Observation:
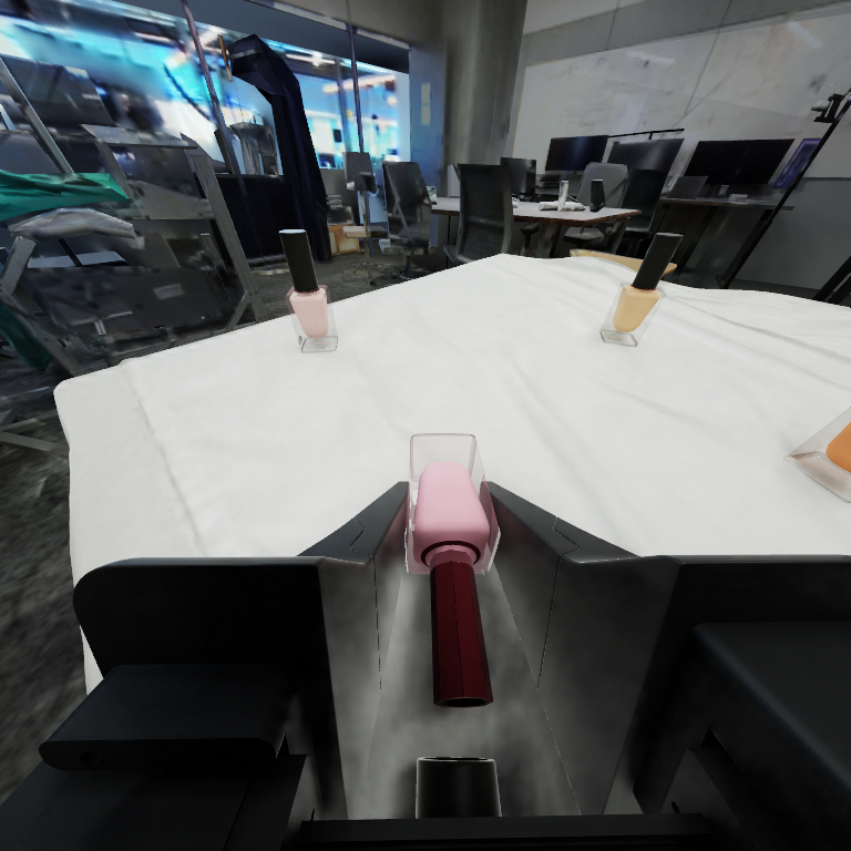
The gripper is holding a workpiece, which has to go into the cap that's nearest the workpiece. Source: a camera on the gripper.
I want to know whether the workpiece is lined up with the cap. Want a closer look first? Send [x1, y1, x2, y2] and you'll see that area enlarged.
[260, 440, 670, 850]
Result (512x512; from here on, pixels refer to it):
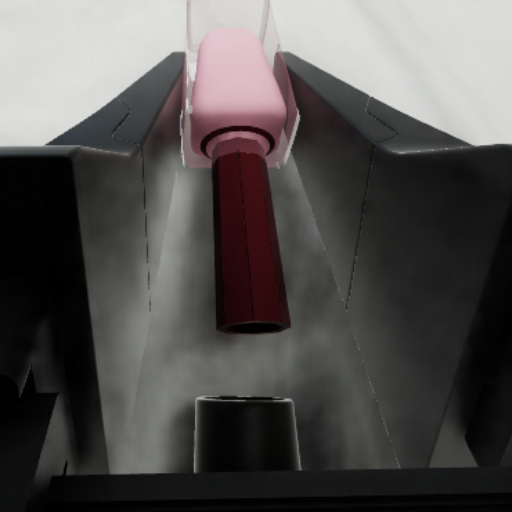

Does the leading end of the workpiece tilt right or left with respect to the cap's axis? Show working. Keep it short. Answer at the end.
Leading end at (253,328)
50 mm back along its center line: (231,84)
If it were straight, that would be at (237,75)
The difference has a component of 6.0 px left
At about 3.55 px/mm, that's 6.0 / 3.55 = 1.7 mm
Its back end leans asin(1.7 / 50) = 2° that way, so its leading end points right
So: Right

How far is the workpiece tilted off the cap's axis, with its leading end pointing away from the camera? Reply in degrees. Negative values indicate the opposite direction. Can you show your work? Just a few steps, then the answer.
Leading end at (253,328)
50 mm back along its center line: (231,84)
If it were straight, that would be at (237,75)
The difference has a component of 7.7 px farther from the camera
At about 1.97 px/mm, that's 7.7 / 1.97 = 3.9 mm
Its back end leans asin(3.9 / 50) = 4° that way, so its leading end points closer to the camera
So: -4
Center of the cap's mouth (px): (244,398)
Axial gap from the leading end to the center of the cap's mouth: 8.1 mm
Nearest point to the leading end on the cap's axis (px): (241,332)
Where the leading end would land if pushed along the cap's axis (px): (258,402)
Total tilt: 5 degrees
